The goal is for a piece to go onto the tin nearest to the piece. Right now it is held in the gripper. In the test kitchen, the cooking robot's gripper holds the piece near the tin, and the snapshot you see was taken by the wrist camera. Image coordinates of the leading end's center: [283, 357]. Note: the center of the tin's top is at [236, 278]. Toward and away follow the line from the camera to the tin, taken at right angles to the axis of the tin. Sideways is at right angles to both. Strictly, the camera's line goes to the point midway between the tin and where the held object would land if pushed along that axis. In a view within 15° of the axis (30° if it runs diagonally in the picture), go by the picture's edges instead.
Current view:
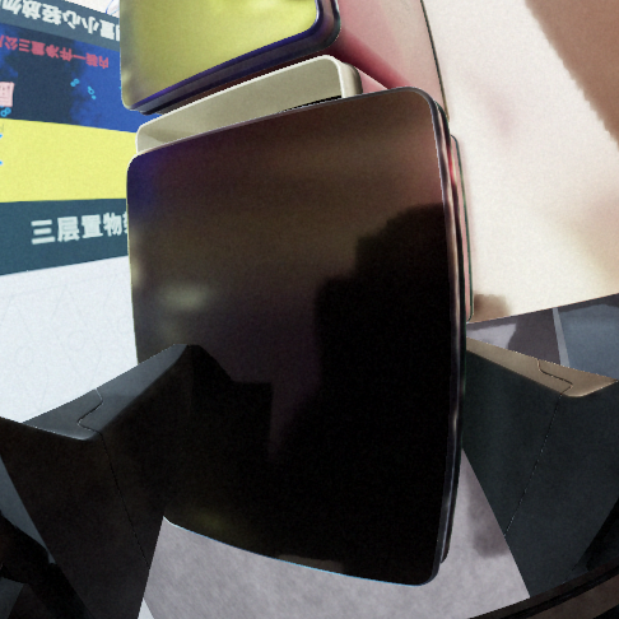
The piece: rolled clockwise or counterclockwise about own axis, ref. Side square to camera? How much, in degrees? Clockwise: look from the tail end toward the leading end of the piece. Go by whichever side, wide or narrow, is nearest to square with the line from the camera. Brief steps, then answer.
Across its leading end, its midline runs from [268, 124] to [293, 545]
Square to the camera, that would run from [187, 166] to [385, 545]
So it's rolled about 27° clockwise
=> clockwise, 27°
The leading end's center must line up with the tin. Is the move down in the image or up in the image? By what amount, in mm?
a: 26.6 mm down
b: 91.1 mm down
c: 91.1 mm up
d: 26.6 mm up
d
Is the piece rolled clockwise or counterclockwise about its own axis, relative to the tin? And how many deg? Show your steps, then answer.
Across its leading end, its midline runs from [268, 124] to [293, 545]
Matched to the tin, that would run from [269, 123] to [292, 545]
So it's rolled about 0°
=> 0°
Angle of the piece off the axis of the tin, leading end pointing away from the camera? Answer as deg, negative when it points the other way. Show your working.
Leading end at [283, 357]
10 mm back along its center line: [265, 366]
If it were straight, that would be at [261, 370]
The difference has a component of 4.7 px toward the camera
At about 3.02 px/mm, that's 4.7 / 3.02 = 1.6 mm
Its tail end leans asin(1.6 / 10) = 9° that way, so its leading end points away from the camera
=> 9
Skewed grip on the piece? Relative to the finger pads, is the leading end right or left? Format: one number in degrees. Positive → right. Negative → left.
29
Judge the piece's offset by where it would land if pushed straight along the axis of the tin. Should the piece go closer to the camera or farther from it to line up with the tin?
Farther
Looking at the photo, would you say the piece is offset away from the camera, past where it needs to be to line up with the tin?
No
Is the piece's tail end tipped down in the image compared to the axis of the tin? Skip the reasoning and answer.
no
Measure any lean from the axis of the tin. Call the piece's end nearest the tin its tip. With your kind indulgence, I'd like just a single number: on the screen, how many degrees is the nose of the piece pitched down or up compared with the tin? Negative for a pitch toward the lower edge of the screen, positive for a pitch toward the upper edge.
-3°
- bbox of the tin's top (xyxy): [133, 48, 378, 474]
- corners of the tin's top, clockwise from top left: [133, 127], [339, 48], [378, 474], [173, 421]
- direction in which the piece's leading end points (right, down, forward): [0.49, -0.01, 0.87]
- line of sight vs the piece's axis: 30°
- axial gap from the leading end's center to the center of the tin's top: 13.1 mm
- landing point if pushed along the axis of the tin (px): [308, 343]
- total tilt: 9°
